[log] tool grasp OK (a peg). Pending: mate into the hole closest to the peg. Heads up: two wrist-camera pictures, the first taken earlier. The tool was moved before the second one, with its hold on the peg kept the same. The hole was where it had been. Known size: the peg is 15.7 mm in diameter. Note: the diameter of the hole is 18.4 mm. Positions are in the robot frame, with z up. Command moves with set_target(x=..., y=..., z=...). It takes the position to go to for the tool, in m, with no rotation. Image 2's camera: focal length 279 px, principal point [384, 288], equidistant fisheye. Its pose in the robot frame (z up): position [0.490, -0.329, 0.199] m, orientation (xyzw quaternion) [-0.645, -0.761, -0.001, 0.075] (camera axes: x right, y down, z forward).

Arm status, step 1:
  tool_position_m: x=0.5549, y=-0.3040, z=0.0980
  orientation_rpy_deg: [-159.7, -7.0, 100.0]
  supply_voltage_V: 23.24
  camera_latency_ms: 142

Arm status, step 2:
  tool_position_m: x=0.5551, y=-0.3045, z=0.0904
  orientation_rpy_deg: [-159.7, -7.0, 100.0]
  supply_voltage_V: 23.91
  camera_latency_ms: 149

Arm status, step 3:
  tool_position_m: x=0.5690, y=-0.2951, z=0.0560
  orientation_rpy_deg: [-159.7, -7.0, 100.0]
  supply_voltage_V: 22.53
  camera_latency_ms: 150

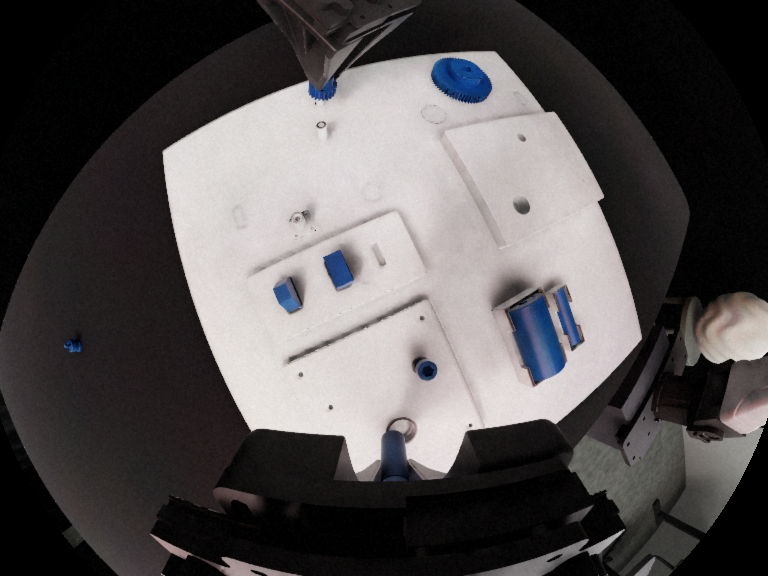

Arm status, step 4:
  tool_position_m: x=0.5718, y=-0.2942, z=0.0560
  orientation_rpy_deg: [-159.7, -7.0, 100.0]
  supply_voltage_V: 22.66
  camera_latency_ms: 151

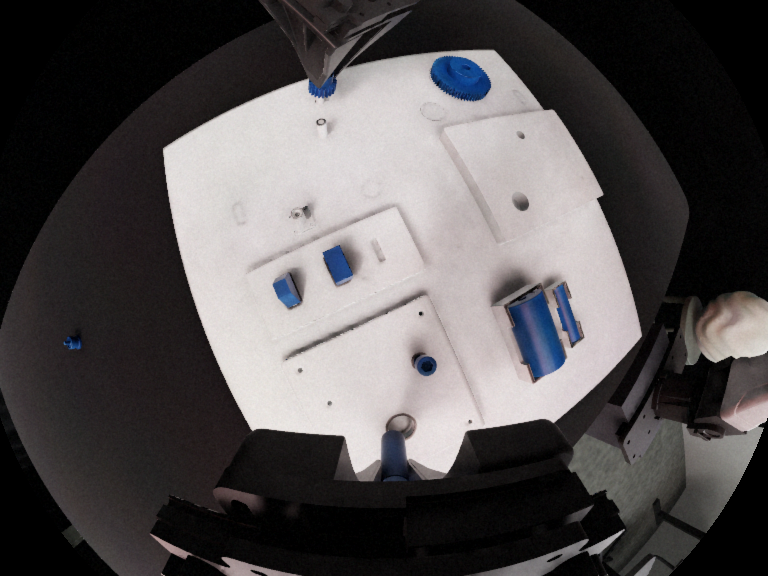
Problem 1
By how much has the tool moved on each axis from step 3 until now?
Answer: x=0.0028, y=0.0009, z=0.0000
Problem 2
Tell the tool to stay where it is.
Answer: set_target(x=0.5718, y=-0.2942, z=0.0560)
